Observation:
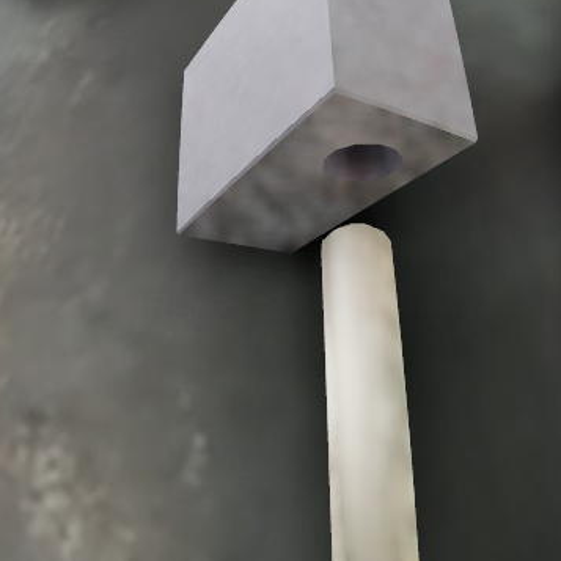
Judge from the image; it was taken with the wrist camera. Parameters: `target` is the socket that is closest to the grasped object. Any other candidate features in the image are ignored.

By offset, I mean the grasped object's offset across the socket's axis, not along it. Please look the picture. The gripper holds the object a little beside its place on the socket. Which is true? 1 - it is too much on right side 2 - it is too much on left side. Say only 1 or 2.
2
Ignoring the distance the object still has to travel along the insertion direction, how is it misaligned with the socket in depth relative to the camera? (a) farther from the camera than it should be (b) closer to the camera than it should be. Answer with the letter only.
a
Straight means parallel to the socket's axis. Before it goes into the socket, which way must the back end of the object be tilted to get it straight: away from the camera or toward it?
The back end must be tilted 13° away from the camera.
